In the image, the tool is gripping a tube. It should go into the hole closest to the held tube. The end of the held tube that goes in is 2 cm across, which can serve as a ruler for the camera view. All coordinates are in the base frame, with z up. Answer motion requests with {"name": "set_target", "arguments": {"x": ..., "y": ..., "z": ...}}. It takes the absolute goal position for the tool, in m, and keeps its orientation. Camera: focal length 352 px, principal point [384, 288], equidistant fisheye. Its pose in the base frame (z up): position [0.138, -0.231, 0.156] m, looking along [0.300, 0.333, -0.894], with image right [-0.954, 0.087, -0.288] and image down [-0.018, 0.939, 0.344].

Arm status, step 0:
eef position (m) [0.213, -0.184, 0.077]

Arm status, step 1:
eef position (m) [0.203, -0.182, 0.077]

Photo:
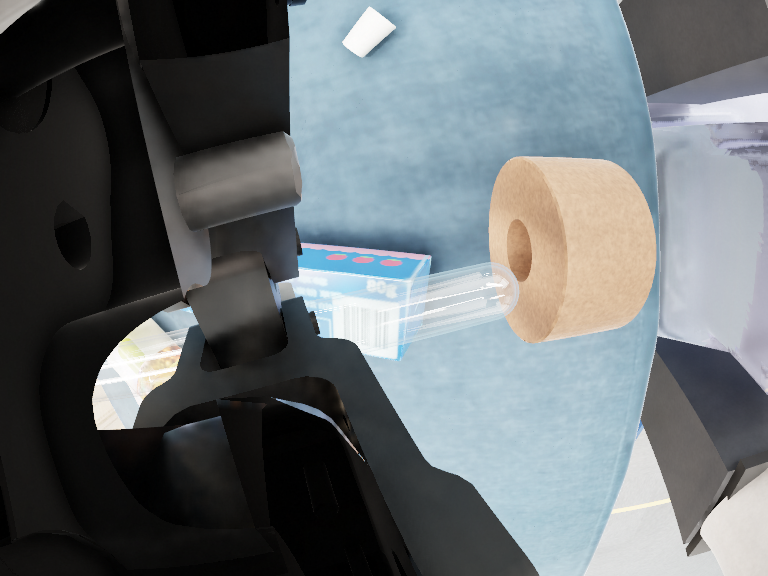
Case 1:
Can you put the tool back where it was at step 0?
{"name": "set_target", "arguments": {"x": 0.213, "y": -0.184, "z": 0.077}}

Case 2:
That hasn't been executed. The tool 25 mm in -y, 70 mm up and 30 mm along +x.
{"name": "set_target", "arguments": {"x": 0.233, "y": -0.207, "z": 0.147}}
